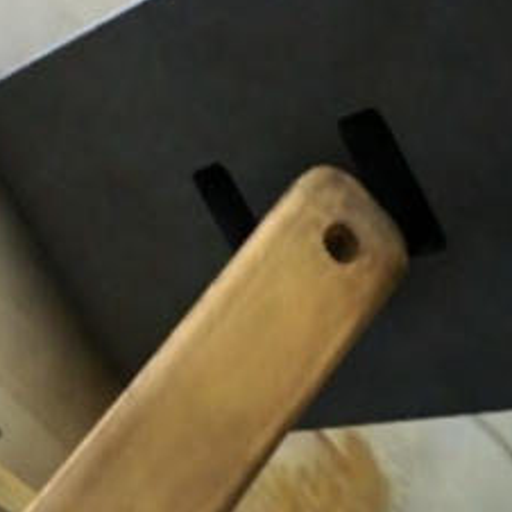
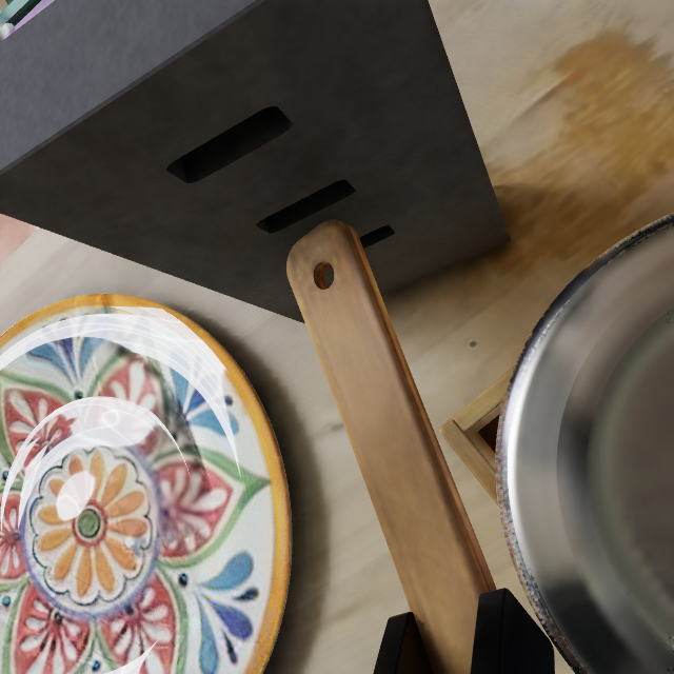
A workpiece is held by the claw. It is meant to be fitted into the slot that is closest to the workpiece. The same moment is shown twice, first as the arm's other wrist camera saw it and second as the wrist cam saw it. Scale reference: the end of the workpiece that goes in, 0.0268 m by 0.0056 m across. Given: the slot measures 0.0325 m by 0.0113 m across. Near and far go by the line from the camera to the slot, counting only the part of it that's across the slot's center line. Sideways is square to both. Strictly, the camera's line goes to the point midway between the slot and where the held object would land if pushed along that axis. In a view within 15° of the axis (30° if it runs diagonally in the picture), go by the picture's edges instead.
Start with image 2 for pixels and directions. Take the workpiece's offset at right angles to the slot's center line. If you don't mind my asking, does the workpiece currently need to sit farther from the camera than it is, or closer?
closer
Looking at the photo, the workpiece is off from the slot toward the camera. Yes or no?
No
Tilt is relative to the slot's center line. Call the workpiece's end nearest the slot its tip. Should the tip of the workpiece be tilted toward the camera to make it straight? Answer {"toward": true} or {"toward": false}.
{"toward": true}
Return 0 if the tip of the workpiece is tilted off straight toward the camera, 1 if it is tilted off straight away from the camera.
1
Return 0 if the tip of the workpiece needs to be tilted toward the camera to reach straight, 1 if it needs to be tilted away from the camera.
0
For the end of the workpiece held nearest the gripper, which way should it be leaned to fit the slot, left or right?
left
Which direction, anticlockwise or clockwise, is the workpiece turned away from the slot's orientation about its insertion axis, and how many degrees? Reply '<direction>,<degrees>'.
anticlockwise,15.3
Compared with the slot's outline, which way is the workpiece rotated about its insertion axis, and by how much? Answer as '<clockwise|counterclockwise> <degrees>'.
counterclockwise 15.3
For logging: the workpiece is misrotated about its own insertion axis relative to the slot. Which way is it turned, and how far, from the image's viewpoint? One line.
counterclockwise 15.3 degrees
